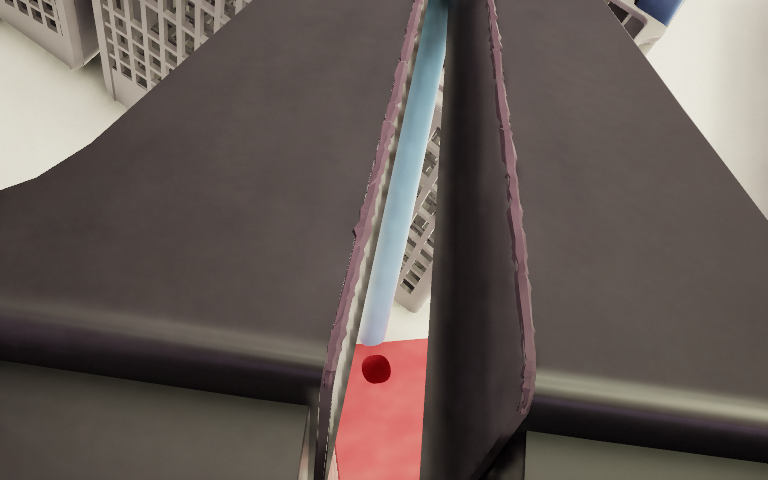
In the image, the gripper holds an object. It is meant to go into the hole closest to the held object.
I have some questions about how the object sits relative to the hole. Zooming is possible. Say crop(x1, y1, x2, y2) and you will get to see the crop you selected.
crop(300, 290, 440, 430)
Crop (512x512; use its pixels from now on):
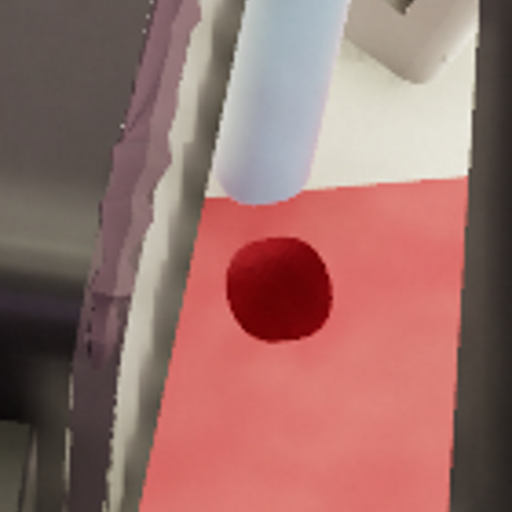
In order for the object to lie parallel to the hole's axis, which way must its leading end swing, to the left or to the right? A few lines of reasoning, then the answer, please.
Leading end at x=261, y=163
30 mm back along its center line: x=288, y=24
If it were straight, that would be at x=345, y=24
The difference has a component of 56.5 px to the left
At about 14.51 px/mm, that's 56.5 / 14.51 = 3.9 mm
Its top leans asin(3.9 / 30) = 7° that way, so its leading end points to the right
So: Left
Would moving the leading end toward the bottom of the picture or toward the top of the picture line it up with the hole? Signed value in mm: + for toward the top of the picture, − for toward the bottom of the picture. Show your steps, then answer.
Leading end at x=261, y=163, hole at x=279, y=289
Gap along the axis ≈ 9.7 mm
Pushed straight in, it lands at x=237, y=201
Its miss has a component of 85.0 px toward the top of the picture
Scale that way ≈ 12.23 px/mm
Offset = 85.0 / 12.23 = 7.0 mm
So: -7.0
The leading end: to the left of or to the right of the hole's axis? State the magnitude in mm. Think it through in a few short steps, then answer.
Leading end at x=261, y=163, hole at x=279, y=289
Gap along the axis ≈ 9.7 mm
Pushed straight in, it lands at x=237, y=201
Its miss has a component of 42.0 px to the left
Scale that way ≈ 12.47 px/mm
Offset = 42.0 / 12.47 = 3.4 mm
So: Left, 3.4 mm
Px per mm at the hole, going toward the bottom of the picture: 12.4
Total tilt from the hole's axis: 7 degrees
